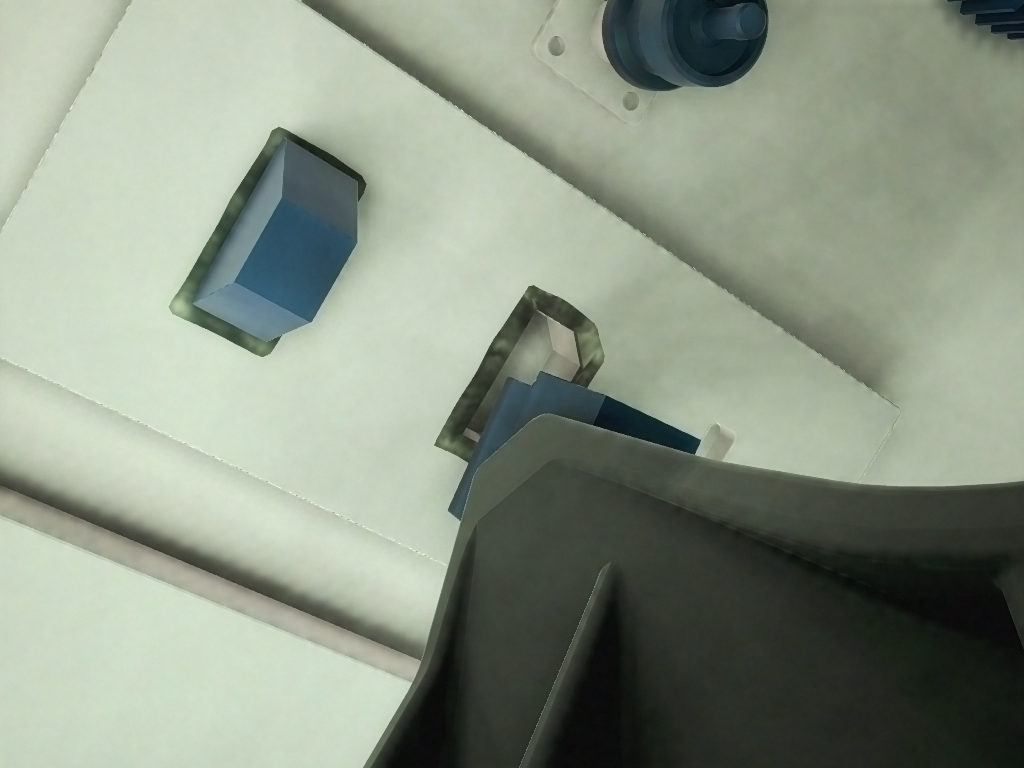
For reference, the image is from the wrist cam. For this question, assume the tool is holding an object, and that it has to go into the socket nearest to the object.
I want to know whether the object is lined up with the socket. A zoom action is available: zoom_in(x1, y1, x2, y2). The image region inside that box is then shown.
zoom_in(260, 290, 650, 680)
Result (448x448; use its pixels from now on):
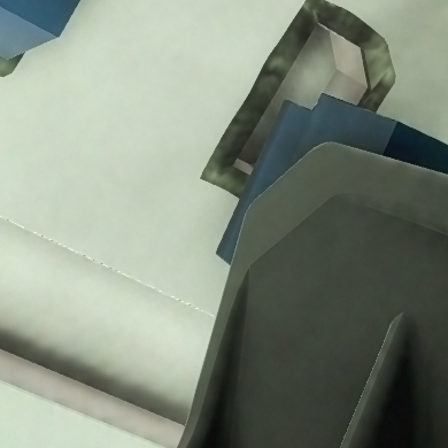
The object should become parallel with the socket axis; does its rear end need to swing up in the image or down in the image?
down
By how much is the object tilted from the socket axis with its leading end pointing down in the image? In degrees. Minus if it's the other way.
+5
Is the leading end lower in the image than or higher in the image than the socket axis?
lower
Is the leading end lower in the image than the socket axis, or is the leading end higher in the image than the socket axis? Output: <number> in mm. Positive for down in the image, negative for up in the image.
+5
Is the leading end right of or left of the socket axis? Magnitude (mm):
6 mm left
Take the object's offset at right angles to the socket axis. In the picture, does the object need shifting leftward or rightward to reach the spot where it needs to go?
It needs shifting rightward.
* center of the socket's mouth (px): [310, 114]
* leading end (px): [285, 191]
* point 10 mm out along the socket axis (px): [344, 139]
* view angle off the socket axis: 26°
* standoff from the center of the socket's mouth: 9 mm
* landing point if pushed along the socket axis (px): [259, 167]
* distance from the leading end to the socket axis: 8 mm
